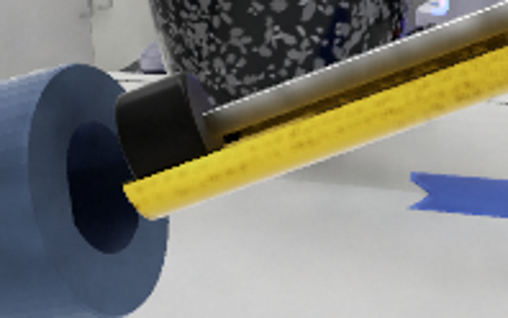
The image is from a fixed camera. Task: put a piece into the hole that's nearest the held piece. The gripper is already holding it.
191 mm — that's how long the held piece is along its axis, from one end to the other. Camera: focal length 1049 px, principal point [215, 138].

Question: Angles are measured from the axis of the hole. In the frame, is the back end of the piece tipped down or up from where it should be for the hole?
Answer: up

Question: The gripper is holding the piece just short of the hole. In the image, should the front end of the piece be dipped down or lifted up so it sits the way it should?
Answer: up

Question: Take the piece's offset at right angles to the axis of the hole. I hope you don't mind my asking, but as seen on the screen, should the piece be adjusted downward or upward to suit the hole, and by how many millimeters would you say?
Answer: Downward, 2.9 mm

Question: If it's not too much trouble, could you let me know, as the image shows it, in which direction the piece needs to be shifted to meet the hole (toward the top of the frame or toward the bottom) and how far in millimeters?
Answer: Toward the bottom of the frame, 2.9 mm

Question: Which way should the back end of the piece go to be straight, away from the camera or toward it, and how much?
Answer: Toward the camera, 13 degrees.

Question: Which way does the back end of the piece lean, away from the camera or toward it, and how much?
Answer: Away from the camera, 13 degrees.

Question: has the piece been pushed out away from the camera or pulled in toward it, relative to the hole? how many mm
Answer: pulled in toward the camera, 1.8 mm

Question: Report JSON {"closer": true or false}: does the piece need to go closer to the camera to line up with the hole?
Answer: {"closer": false}

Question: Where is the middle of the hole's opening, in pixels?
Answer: [105, 188]

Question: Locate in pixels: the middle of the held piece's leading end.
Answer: [132, 161]

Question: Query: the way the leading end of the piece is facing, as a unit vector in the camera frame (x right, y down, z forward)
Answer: [-0.92, 0.34, 0.21]

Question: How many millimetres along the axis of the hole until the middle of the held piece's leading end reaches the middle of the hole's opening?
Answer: 6.2 mm

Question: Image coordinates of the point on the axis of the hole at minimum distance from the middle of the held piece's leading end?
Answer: [143, 180]

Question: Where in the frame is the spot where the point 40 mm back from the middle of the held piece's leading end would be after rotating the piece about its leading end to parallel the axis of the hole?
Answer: [420, 101]

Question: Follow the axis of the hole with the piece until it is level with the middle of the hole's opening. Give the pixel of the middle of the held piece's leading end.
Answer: [94, 169]
